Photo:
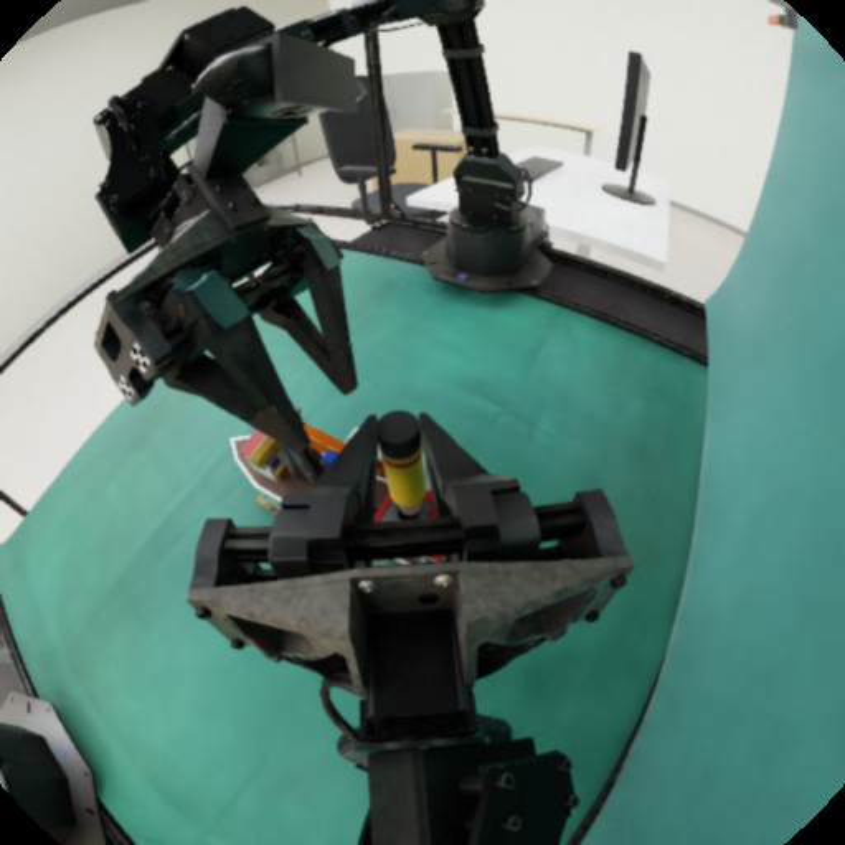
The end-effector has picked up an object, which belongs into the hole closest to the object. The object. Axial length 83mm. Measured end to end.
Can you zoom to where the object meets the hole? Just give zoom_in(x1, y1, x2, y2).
zoom_in(330, 400, 500, 570)
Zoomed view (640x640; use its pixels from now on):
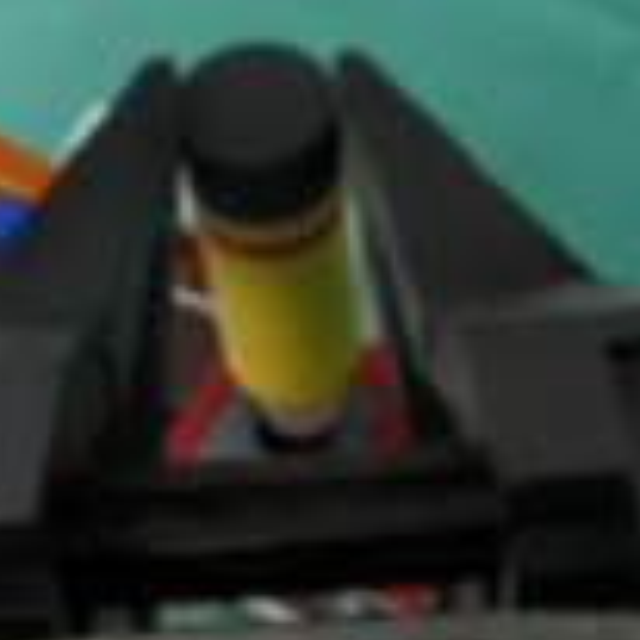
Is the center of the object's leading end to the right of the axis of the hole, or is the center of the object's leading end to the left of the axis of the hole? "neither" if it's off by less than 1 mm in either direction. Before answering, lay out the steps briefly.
Leading end at (302, 409), hole at (294, 425)
Gap along the axis ≈ 1.3 mm
Pushed straight in, it lands at (303, 412)
Its miss has a component of 10.9 px to the right
Scale that way ≈ 5.62 px/mm
Offset = 10.9 / 5.62 = 1.9 mm
So: right
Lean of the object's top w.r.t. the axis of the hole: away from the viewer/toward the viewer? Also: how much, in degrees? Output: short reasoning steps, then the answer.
Leading end at (302, 409)
50 mm back along its center line: (276, 246)
If it were straight, that would be at (278, 258)
The difference has a component of 12.6 px away from the viewer
At about 5.62 px/mm, that's 12.6 / 5.62 = 2.2 mm
Its top leans asin(2.2 / 50) = 3° that way, so its leading end points toward the viewer
So: away, 3°
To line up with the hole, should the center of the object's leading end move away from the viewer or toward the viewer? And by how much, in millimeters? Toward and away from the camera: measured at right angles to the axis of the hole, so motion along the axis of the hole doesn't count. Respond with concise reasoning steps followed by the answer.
Leading end at (302, 409), hole at (294, 425)
Gap along the axis ≈ 1.3 mm
Pushed straight in, it lands at (303, 412)
Its miss has a component of 11.5 px away from the viewer
Scale that way ≈ 5.0 px/mm
Offset = 11.5 / 5.0 = 2.3 mm
So: toward, 2.3 mm
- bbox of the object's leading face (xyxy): [266, 378, 338, 440]
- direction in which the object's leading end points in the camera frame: [0.05, 0.67, 0.74]
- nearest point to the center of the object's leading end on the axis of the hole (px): (293, 422)
